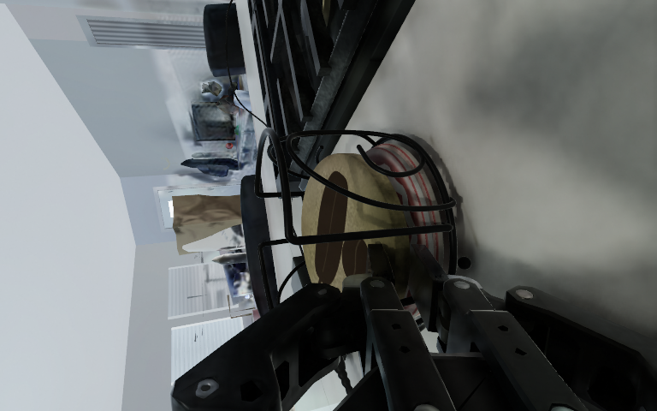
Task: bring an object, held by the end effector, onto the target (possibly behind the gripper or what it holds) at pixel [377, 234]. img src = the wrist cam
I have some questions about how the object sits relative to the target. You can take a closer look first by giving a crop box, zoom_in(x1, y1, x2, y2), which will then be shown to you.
zoom_in(200, 41, 570, 411)
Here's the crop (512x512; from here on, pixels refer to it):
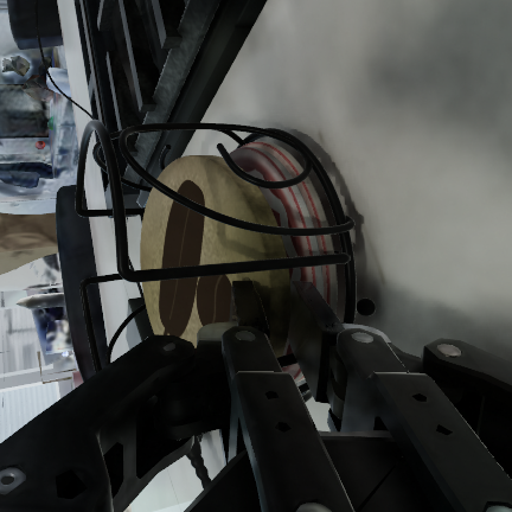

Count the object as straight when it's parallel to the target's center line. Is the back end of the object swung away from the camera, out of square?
No

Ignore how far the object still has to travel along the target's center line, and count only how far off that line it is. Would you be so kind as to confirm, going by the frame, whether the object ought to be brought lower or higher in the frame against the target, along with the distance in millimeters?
Higher, 1 mm

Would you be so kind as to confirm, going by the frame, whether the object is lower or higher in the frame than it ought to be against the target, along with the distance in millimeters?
Lower, 1 mm
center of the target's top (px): x=246, y=267
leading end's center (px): x=210, y=275
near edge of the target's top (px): x=311, y=257
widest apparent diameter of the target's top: 246 px
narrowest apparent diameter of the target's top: 107 px
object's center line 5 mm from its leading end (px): x=200, y=276
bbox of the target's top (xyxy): [202, 146, 315, 389]
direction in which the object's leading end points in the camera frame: [0.87, -0.07, 0.48]
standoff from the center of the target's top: 17 mm
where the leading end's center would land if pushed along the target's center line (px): x=246, y=270
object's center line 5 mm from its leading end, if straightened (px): x=199, y=276
